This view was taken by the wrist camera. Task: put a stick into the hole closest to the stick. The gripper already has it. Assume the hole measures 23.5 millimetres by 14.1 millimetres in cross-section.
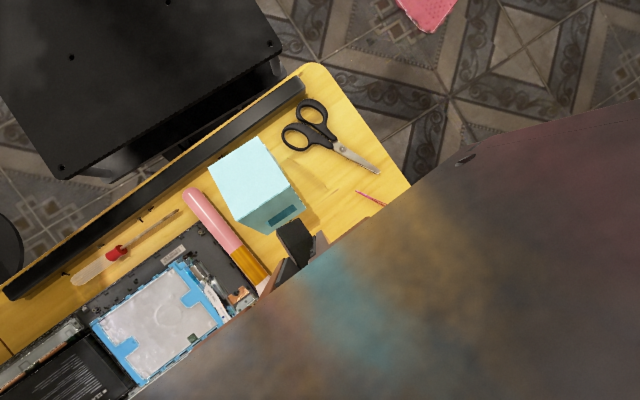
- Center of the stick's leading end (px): x=287, y=225
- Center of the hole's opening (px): x=281, y=215
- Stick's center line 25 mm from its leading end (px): x=306, y=256
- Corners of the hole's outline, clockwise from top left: x=264, y=223, x=292, y=203, x=297, y=209, x=271, y=227
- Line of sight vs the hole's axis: 68°
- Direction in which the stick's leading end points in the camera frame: [-0.56, -0.76, 0.34]
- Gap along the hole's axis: 11 mm
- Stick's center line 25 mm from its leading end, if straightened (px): x=306, y=256
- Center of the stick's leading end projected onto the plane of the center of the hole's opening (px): x=279, y=213
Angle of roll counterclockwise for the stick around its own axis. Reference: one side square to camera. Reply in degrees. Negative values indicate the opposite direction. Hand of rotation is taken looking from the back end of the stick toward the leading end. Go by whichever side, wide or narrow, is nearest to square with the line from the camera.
-14
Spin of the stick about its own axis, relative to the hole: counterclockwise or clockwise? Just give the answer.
Clockwise
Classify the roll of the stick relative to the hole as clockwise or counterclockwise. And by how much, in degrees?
Clockwise, 21°
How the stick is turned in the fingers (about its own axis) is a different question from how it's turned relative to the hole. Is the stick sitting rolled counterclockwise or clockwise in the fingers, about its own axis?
Clockwise
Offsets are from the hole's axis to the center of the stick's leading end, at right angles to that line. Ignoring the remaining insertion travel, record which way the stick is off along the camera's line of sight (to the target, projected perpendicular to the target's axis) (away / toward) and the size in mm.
Toward, 6 mm
